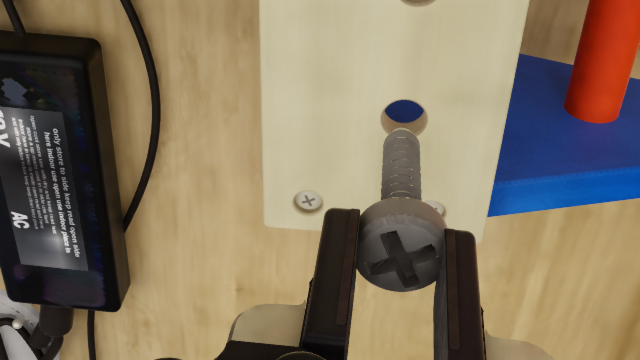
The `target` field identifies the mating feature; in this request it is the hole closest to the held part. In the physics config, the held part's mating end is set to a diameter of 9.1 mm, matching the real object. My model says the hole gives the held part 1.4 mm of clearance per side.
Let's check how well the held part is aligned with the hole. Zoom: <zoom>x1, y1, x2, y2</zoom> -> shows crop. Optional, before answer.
<zoom>280, 0, 510, 230</zoom>
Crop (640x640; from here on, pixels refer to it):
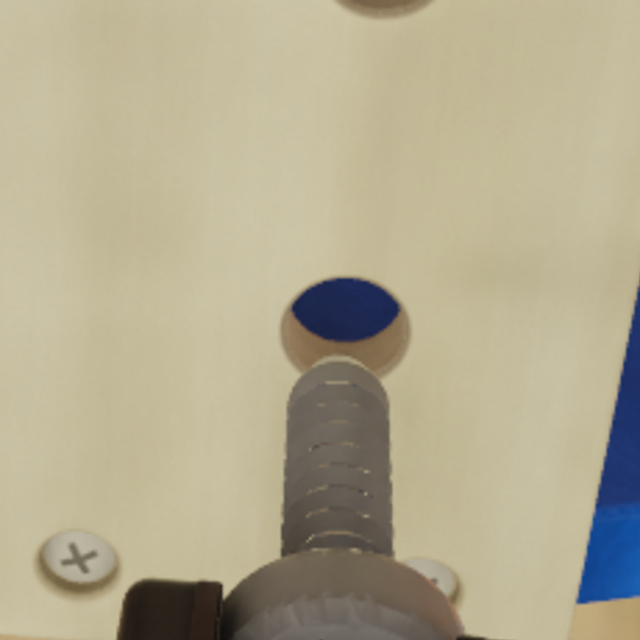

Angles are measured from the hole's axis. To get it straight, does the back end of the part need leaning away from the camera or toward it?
Away from the camera

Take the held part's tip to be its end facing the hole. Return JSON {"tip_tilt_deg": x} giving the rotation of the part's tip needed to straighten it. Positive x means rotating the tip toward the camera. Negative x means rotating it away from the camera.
{"tip_tilt_deg": 2.8}
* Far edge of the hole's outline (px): [344, 384]
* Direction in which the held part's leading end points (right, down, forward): [0.09, -0.54, 0.84]
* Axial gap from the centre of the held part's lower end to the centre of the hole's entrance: 20.6 mm
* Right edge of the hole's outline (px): [406, 333]
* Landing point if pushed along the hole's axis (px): [340, 271]
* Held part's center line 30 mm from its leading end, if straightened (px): [334, 581]
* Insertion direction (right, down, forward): [0.10, -0.58, 0.81]
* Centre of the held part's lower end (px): [338, 381]
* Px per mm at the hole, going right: 10.0

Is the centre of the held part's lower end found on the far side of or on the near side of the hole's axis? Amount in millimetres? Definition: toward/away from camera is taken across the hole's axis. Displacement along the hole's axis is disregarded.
Near side, 7.2 mm
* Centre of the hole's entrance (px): [345, 333]
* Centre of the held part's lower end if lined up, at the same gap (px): [343, 447]
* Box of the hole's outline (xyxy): [284, 280, 406, 384]
